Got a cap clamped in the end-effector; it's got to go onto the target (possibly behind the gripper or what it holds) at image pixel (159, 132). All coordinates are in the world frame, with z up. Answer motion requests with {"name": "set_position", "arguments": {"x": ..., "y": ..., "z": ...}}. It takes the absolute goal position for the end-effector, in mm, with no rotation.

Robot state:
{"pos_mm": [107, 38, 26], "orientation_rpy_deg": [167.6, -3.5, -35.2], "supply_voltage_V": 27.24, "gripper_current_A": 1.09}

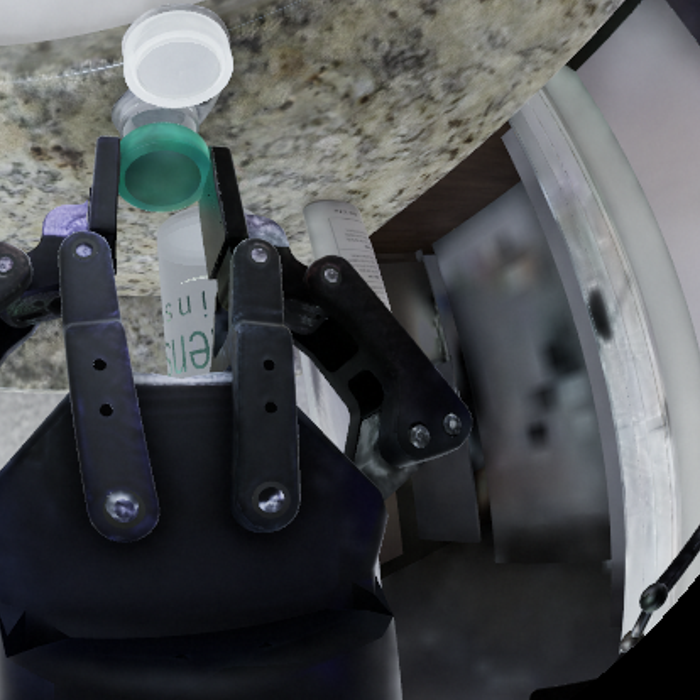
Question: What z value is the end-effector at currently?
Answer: 26
